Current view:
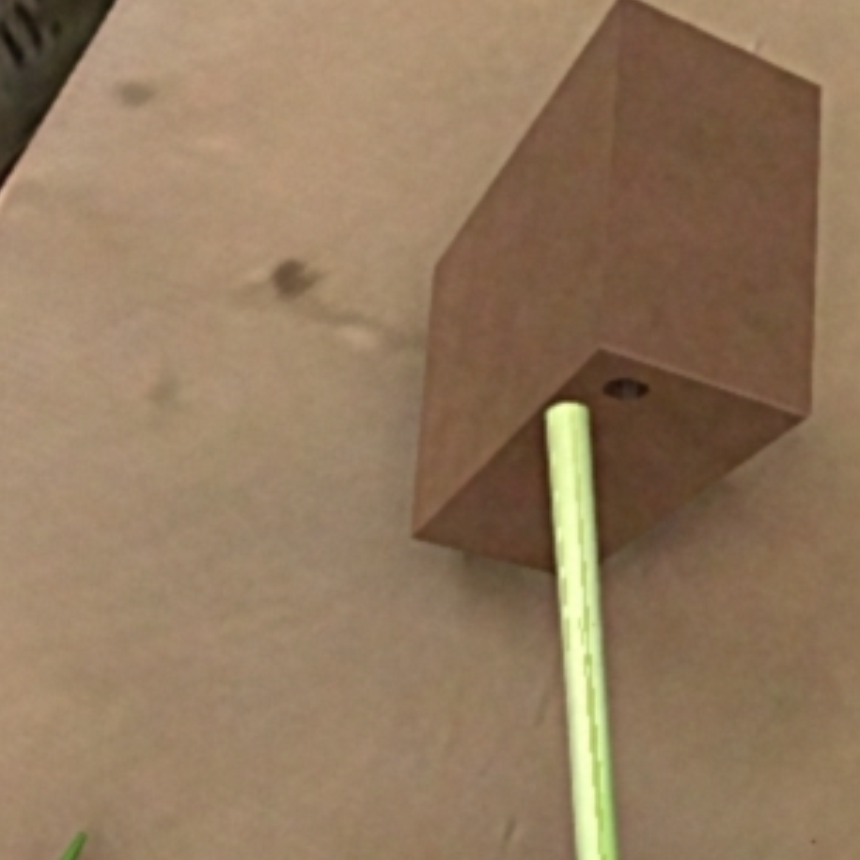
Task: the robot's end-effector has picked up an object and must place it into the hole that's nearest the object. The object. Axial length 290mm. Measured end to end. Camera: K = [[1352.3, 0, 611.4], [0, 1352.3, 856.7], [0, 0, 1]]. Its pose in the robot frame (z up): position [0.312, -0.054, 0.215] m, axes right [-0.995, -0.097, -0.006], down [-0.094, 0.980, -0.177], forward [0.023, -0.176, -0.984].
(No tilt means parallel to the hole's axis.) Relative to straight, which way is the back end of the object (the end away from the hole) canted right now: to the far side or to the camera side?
Far side
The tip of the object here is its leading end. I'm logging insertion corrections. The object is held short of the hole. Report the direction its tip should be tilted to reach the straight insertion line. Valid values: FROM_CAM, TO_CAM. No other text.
FROM_CAM
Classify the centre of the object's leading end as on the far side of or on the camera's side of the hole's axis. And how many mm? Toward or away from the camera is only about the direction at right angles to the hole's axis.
camera's side, 5.1 mm
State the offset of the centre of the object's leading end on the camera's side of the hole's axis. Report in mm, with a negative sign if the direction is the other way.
5.1
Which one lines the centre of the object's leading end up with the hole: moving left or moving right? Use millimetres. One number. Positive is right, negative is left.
6.9
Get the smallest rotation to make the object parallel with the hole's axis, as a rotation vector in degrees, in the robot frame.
[6, 0, -7]
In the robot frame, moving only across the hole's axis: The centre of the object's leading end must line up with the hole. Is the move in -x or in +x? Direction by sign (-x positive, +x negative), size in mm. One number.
6.7
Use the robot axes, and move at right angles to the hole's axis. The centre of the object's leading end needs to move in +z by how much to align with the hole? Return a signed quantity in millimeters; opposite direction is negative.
-5.4
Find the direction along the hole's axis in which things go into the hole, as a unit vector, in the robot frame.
[0.04, -1.00, 0.00]
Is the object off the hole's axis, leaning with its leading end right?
no
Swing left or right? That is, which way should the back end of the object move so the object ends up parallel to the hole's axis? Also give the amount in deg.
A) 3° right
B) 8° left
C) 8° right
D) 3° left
B
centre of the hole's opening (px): (625, 389)
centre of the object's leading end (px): (566, 402)
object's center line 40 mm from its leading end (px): (590, 739)
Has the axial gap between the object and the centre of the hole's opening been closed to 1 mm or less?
no
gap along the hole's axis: 5.1 mm
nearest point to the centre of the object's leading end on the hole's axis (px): (623, 428)
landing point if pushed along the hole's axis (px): (569, 363)
